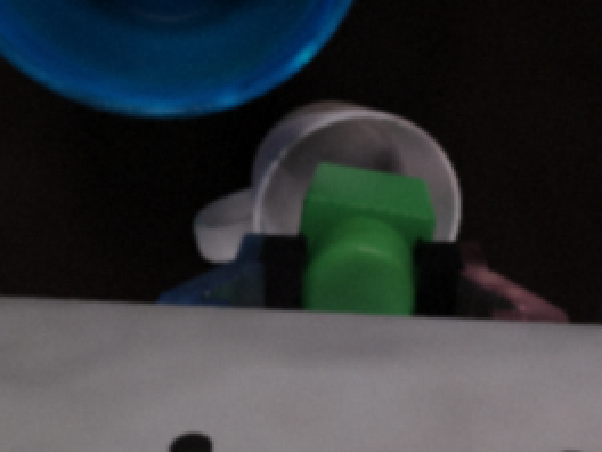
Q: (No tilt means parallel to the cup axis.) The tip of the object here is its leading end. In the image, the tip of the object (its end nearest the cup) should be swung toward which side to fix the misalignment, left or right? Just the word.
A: left
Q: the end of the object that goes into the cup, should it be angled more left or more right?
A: left
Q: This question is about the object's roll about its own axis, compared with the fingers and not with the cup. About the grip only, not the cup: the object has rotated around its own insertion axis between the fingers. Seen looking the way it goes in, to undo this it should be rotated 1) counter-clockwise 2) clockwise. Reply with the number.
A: 1
